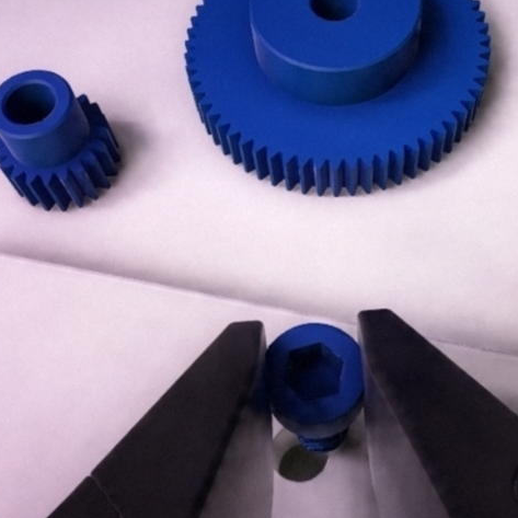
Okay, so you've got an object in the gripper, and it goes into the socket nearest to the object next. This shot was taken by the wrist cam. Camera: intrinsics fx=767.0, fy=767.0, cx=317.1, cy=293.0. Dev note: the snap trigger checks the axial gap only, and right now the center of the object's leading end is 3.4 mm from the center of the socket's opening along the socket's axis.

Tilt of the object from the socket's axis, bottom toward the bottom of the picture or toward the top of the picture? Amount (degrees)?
1° up
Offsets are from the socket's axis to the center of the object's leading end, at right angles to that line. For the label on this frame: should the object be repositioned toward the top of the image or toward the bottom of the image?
Bottom
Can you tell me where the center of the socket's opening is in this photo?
[299, 451]
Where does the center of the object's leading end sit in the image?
[321, 426]
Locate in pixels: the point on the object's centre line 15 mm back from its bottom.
[318, 400]
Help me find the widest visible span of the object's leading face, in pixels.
54
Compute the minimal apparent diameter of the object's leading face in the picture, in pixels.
52
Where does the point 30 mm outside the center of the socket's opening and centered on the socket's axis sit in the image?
[284, 397]
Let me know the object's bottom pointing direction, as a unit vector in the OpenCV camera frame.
[0.04, 0.39, 0.92]
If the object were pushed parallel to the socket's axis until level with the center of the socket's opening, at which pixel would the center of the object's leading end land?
[322, 431]
